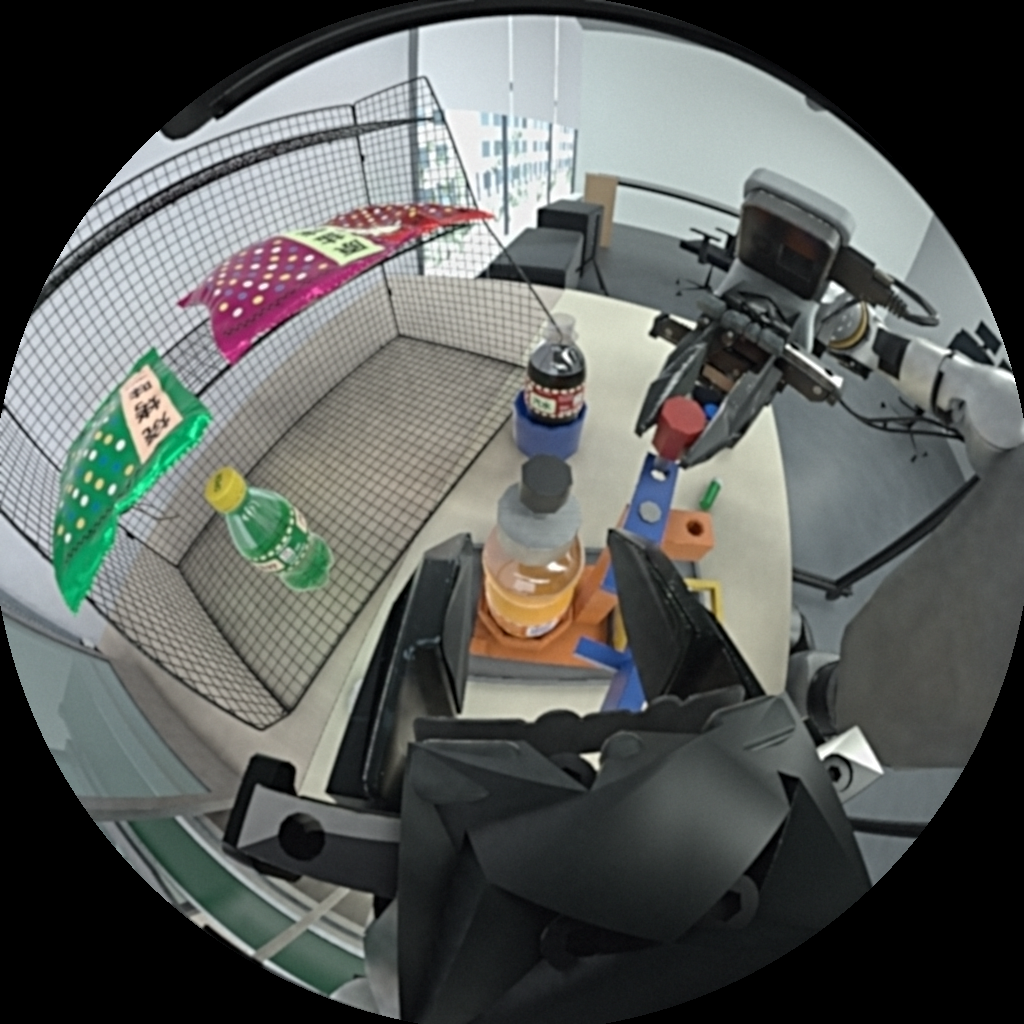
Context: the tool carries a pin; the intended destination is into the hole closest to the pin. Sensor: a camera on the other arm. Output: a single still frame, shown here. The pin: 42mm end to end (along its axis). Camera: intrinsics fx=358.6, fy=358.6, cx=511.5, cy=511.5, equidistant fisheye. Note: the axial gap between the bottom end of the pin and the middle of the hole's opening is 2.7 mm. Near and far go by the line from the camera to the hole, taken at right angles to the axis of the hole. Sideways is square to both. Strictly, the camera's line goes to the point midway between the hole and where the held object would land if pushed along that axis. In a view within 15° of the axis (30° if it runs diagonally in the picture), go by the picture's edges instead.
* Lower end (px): (659, 469)
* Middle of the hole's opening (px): (660, 471)
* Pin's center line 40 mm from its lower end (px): (683, 417)
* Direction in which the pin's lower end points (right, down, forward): [0.11, 0.39, 0.91]
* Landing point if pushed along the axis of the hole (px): (657, 472)

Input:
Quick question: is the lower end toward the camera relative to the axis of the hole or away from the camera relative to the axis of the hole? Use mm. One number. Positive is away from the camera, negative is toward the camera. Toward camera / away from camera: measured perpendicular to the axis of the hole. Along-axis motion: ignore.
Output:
-1.9

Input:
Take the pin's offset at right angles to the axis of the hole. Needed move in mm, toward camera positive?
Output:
-1.9 mm

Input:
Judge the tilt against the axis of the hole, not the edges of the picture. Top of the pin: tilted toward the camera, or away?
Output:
Toward

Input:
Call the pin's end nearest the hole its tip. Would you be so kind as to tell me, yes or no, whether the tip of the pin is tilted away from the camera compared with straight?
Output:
Yes

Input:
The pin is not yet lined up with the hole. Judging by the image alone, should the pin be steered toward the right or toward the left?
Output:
Toward the right

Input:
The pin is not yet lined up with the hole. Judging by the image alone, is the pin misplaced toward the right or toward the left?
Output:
Toward the left
